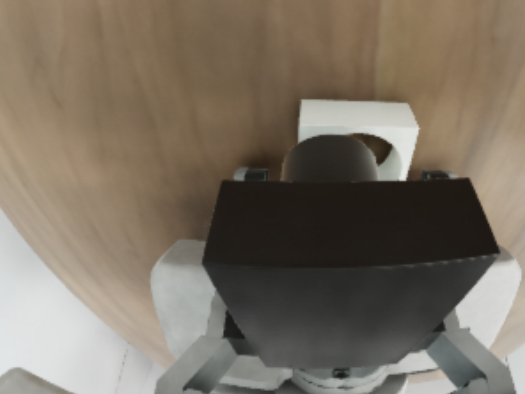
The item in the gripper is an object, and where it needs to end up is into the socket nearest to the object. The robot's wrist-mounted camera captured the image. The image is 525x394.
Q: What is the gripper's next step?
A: Swing the object's rear end 3° toward the camera, pivoting on its leading end. Shift the object 10.0 mm right and 11.5 mm away from the camera. Then guide it straight in.
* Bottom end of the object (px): (329, 169)
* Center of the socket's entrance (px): (354, 172)
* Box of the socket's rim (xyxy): [306, 133, 401, 204]
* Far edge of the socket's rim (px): (356, 204)
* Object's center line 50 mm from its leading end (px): (335, 292)
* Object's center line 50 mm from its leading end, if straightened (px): (334, 288)
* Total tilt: 3°
